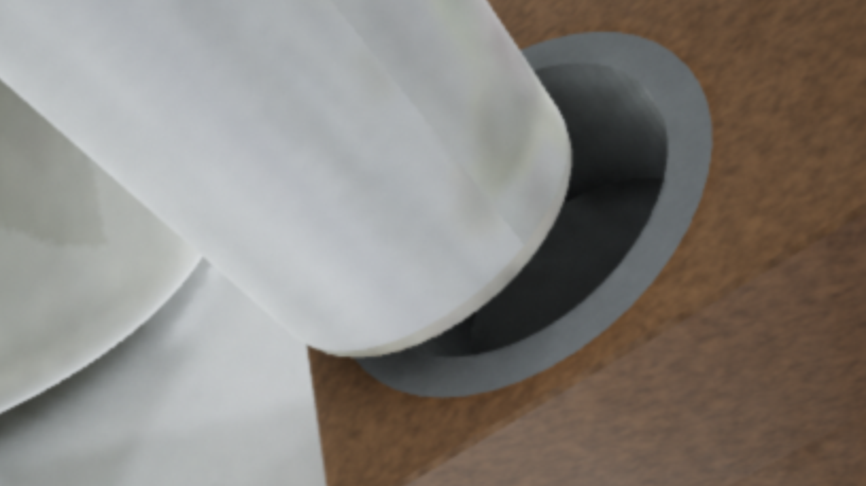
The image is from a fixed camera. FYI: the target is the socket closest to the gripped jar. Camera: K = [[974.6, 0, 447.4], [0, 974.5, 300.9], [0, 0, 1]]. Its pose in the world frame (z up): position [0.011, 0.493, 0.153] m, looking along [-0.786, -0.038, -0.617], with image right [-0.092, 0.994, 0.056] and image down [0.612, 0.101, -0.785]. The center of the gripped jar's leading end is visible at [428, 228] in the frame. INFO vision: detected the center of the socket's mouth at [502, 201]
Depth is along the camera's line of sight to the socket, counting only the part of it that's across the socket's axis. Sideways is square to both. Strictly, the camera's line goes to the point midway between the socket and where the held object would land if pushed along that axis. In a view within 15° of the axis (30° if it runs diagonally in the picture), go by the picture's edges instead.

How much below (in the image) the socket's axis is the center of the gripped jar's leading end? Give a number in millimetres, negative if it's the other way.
9.8
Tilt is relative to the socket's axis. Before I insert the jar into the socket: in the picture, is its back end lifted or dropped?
Lifted
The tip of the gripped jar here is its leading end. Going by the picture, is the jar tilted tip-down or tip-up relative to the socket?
tip-down
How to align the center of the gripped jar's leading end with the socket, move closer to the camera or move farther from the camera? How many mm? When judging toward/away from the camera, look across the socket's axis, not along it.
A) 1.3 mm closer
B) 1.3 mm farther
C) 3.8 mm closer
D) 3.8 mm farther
C
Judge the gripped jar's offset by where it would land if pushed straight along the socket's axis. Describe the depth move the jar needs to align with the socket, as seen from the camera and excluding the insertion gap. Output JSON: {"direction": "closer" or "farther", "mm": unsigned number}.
{"direction": "closer", "mm": 3.8}
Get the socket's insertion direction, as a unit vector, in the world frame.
[-0.27, 0.59, -0.76]
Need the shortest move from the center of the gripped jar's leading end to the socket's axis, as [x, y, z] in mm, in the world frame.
[-1.0, 8.1, 6.6]
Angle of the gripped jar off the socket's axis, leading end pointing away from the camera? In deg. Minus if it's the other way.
-4
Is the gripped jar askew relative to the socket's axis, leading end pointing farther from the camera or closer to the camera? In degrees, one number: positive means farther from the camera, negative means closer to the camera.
-4
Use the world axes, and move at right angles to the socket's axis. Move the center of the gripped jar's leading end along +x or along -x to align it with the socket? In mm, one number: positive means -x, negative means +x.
1.0
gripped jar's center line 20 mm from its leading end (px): [343, 128]
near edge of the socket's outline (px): [598, 289]
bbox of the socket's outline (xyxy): [364, 62, 667, 357]
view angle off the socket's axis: 50°
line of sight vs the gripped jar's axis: 57°
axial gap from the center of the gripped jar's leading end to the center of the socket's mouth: 3.0 mm
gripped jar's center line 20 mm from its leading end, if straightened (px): [337, 142]
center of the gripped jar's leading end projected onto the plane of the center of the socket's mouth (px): [440, 239]
